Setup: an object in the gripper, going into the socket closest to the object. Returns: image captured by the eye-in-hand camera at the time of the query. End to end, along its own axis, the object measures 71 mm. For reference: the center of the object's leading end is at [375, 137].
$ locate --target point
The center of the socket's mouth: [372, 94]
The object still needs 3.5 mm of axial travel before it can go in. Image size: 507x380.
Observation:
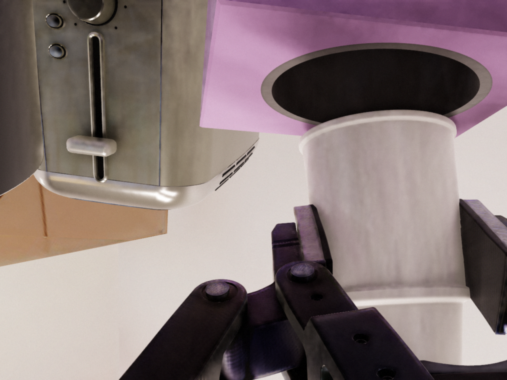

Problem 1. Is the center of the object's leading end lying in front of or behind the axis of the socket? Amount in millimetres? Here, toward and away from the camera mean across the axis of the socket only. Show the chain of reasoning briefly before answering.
Leading end at [375, 137], socket at [372, 94]
Gap along the axis ≈ 3.5 mm
Pushed straight in, it lands at [375, 126]
Its miss has a component of 32.2 px away from the viewer
Scale that way ≈ 1.28 px/mm
Offset = 32.2 / 1.28 = 25.2 mm
=> Behind, 25.2 mm
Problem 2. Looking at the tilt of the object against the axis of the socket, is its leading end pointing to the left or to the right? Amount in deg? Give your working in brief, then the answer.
Leading end at [375, 137]
50 mm back along its center line: [392, 307]
If it were straight, that would be at [376, 307]
The difference has a component of 16.0 px to the right
At about 3.68 px/mm, that's 16.0 / 3.68 = 4.3 mm
Its tail end leans asin(4.3 / 50) = 5° that way, so its leading end points to the left
=> Left, 5°
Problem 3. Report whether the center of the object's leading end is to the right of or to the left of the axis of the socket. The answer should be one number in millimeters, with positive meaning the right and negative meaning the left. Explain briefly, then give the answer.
Leading end at [375, 137], socket at [372, 94]
Gap along the axis ≈ 3.5 mm
Pushed straight in, it lands at [375, 126]
Its miss has a component of 2.8 px to the right
Scale that way ≈ 3.66 px/mm
Offset = 2.8 / 3.66 = 0.8 mm
=> +0.8
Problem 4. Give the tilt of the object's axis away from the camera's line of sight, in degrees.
72°
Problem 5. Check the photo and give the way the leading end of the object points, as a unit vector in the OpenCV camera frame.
[-0.04, -0.97, 0.24]
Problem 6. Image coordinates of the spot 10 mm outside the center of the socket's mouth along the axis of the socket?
[372, 130]
